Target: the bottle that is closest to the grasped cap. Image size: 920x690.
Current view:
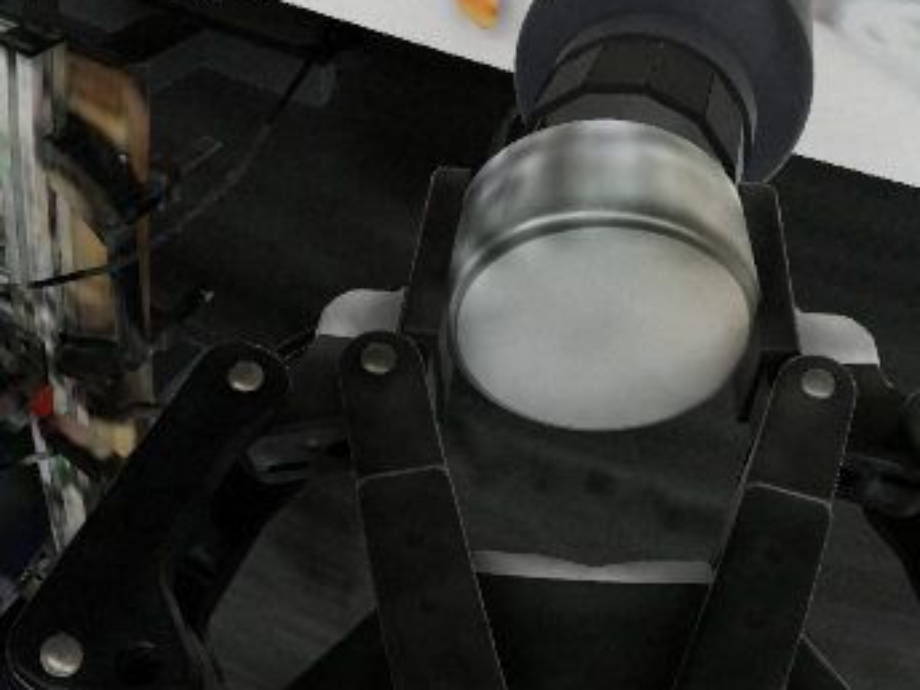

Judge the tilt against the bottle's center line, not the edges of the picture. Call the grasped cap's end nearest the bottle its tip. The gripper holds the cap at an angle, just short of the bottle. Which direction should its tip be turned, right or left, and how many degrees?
Right, 15 degrees
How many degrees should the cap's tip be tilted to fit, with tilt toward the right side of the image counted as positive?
15°
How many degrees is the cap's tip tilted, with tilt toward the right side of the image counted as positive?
-15°
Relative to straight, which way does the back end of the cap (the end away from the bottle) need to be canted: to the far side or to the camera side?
Camera side
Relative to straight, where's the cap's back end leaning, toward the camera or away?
It's leaning away from the camera.
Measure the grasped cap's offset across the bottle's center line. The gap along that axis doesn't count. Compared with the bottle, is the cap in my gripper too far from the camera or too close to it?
It's too far from the camera.
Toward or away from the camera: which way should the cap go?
Toward the camera
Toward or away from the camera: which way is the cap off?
Away from the camera
